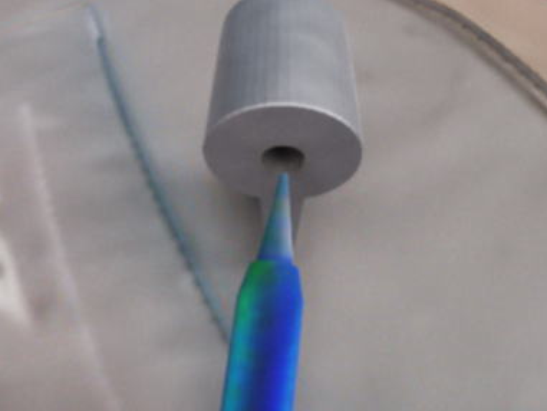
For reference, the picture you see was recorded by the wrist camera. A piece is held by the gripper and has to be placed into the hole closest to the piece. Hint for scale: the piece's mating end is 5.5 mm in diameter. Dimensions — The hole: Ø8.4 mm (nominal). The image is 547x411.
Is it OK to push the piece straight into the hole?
No. Tilt the piece's tail end 5 deg right and 5 deg toward the camera, pivoting on its leading end. Move the piece 2.3 mm toward the camera. Then guide it straight in.

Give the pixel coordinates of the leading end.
(283, 175)

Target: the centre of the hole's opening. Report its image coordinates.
(283, 159)

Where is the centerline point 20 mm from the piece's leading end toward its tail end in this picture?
(272, 276)

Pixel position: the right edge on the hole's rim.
(305, 159)

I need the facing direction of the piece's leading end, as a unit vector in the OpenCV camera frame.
[0.11, -0.82, 0.56]

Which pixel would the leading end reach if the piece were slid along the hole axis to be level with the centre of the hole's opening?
(283, 166)
